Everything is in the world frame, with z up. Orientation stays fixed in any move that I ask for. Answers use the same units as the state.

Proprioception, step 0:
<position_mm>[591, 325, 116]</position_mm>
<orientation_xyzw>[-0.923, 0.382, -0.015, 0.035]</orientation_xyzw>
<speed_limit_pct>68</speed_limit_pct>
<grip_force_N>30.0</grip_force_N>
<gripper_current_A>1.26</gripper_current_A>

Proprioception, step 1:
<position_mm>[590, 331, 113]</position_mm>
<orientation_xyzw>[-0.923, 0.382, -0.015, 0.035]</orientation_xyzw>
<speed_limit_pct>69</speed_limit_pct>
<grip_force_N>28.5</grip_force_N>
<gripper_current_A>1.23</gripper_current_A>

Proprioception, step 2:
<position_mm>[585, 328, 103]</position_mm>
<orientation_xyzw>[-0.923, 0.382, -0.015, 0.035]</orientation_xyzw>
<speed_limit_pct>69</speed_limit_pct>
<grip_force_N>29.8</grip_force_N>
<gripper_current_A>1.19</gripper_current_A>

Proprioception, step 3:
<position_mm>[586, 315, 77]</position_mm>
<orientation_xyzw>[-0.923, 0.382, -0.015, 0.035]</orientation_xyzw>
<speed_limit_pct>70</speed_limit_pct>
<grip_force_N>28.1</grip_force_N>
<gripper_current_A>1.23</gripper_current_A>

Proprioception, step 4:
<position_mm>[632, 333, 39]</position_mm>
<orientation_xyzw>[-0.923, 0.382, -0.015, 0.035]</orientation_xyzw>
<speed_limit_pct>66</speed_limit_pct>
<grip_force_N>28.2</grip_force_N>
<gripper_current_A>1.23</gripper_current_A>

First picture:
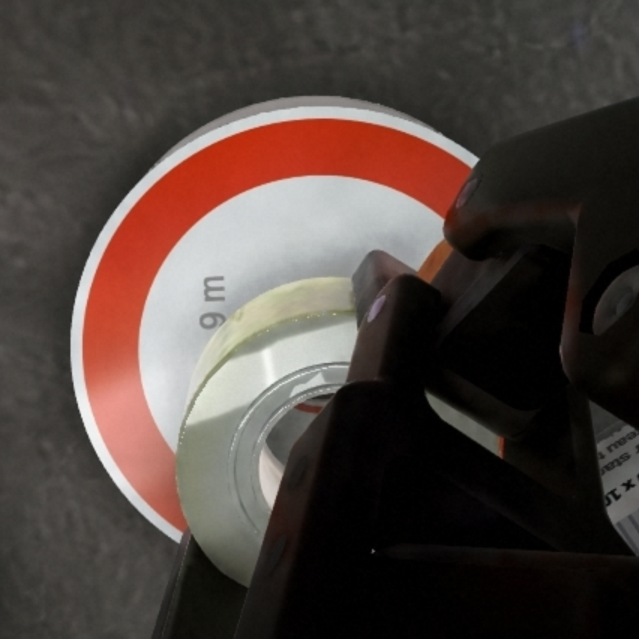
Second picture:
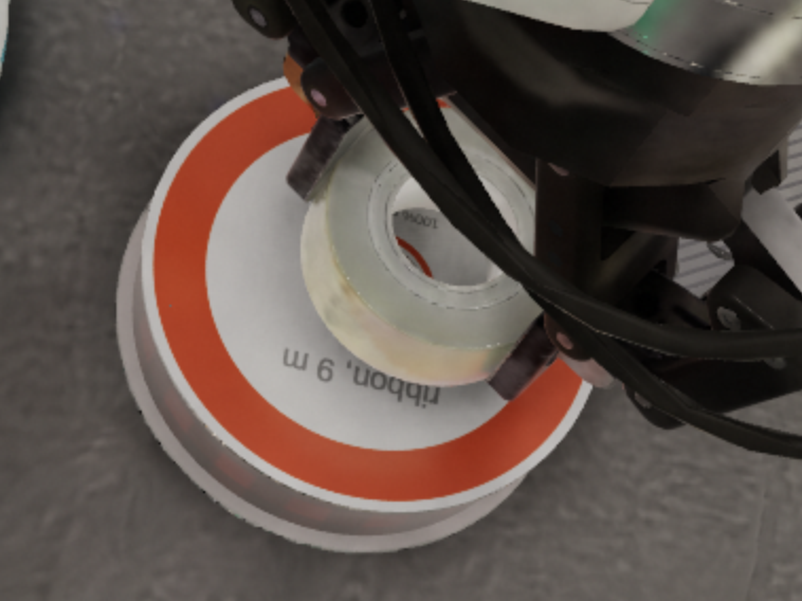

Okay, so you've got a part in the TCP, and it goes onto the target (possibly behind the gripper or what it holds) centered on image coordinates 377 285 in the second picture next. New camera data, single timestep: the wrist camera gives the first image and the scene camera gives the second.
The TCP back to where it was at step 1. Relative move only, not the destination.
[-42, -2, 74]
